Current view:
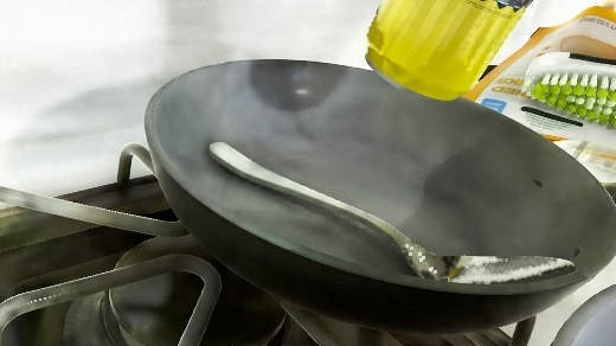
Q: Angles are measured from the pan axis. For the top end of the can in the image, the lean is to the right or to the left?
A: right
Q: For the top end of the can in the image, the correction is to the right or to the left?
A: left
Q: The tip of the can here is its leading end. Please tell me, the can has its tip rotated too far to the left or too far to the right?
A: Too far to the left.
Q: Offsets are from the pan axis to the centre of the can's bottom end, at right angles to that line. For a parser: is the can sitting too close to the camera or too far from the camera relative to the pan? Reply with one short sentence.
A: It is too far from the camera.
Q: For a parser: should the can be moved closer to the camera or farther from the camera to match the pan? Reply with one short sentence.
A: It should be moved closer to the camera.
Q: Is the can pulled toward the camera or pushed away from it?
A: pushed
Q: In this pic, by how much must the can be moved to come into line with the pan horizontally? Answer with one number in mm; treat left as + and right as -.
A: +6.0 mm
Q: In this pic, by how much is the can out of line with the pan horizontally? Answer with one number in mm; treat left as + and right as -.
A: -6.0 mm
